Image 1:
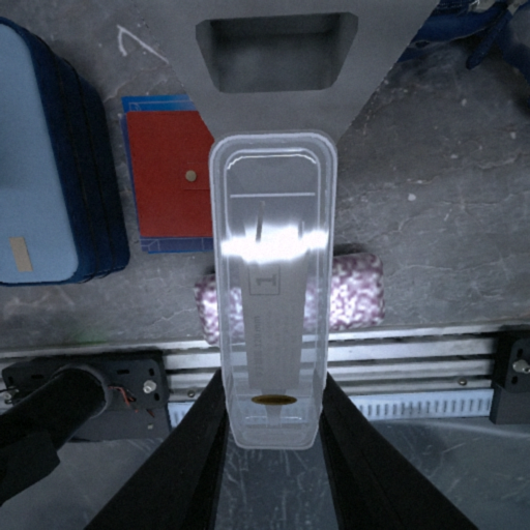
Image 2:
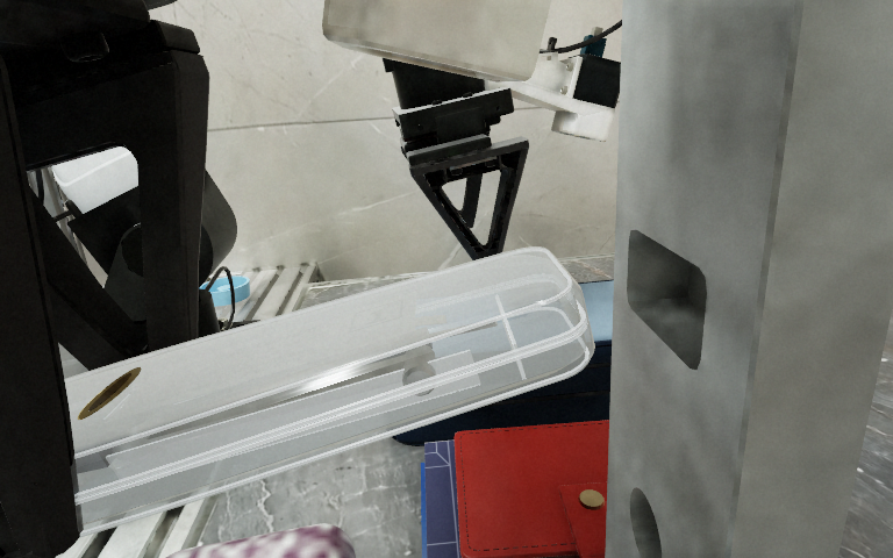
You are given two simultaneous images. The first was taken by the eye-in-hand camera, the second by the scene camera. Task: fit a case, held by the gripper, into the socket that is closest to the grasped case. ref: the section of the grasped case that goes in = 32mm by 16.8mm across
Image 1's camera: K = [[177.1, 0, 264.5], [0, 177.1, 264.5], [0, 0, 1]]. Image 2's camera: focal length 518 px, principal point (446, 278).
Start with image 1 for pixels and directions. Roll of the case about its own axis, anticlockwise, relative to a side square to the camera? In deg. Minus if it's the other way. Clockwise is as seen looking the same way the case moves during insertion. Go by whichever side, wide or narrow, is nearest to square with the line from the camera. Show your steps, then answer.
Across its leading end, its midline runs from (221, 138) to (323, 135)
Square to the camera, that would run from (221, 139) to (324, 135)
So it's rolled about 1° clockwise
Final answer: -1

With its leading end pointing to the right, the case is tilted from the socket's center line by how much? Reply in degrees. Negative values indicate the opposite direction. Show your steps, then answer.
Leading end at (272, 137)
50 mm back along its center line: (273, 302)
If it were straight, that would be at (272, 320)
The difference has a component of 0.3 px to the right
At about 3.01 px/mm, that's 0.3 / 3.01 = 0.1 mm
Its tail end leans asin(0.1 / 50) = 0° that way
Final answer: 0

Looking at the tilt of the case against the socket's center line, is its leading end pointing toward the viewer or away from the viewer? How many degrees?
13° toward

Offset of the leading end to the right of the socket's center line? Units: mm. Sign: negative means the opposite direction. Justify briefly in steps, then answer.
Leading end at (272, 137), socket at (274, 61)
Gap along the axis ≈ 16.2 mm
Pushed straight in, it lands at (271, 61)
Its miss has a component of 3.1 px to the left
Scale that way ≈ 4.21 px/mm
Offset = 3.1 / 4.21 = 0.7 mm
Final answer: -0.7
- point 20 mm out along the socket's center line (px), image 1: (274, 153)
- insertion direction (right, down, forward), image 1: [-0.01, -0.99, -0.17]
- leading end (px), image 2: (573, 296)
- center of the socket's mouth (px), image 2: (659, 291)
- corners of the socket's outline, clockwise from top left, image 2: (629, 225), (708, 273), (699, 377), (626, 303)
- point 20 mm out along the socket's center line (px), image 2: (554, 300)
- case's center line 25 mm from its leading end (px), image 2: (448, 333)
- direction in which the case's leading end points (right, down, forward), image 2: [0.96, -0.29, -0.06]
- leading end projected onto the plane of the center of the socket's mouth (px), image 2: (658, 289)

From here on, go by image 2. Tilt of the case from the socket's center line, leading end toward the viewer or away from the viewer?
toward

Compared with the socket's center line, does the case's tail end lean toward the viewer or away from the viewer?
away

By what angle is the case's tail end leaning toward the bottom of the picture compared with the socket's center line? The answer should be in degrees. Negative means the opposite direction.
12

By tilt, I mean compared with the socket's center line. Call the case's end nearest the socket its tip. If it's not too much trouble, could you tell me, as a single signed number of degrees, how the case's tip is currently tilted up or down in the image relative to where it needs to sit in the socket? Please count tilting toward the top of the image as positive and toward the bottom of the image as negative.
+12°
